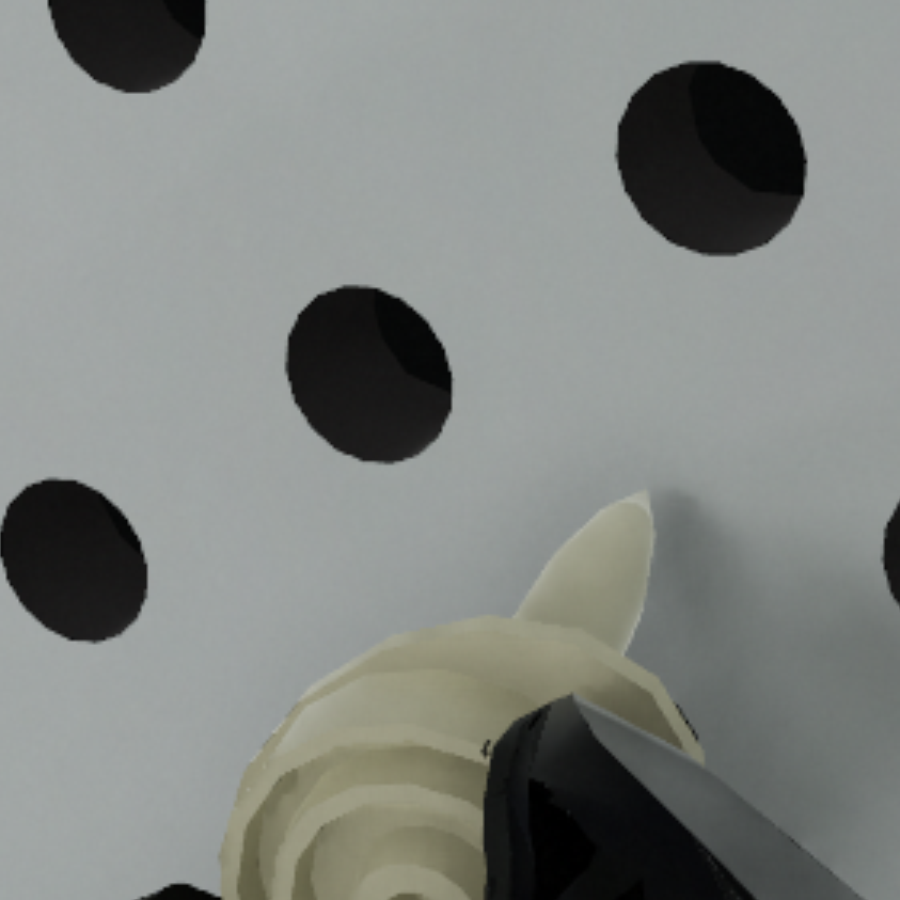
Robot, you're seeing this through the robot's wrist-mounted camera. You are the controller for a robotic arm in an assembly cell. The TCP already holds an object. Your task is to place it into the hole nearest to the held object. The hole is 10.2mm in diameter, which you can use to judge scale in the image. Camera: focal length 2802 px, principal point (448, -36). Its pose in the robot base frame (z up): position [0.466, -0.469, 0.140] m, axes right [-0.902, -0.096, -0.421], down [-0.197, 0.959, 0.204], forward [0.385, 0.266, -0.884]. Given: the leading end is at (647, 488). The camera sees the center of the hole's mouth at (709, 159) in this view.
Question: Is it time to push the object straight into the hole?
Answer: Not yet. Tilt the object's rear end 8° left and 3° up in the image, pivoting on its leading end. Shift the object 17.1 mm up in the image. Then guide it straight in.
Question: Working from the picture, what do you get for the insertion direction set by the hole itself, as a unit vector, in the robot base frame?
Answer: [0.00, 0.00, -1.00]
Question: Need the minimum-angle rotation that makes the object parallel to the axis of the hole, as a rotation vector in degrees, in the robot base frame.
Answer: [2, 8, 0]
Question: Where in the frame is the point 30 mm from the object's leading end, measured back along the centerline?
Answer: (479, 805)
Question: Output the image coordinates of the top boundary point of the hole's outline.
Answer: (711, 60)
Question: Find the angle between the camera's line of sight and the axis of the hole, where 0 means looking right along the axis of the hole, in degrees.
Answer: 25°
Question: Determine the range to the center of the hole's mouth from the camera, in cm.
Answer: 14.3 cm
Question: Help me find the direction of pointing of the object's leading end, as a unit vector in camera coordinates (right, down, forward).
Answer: [0.30, -0.27, 0.92]
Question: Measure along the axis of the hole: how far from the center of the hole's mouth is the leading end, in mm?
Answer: 2.9 mm
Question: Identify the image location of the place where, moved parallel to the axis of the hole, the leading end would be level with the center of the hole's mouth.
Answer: (667, 468)
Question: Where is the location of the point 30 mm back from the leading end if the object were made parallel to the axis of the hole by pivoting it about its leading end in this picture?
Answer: (391, 751)
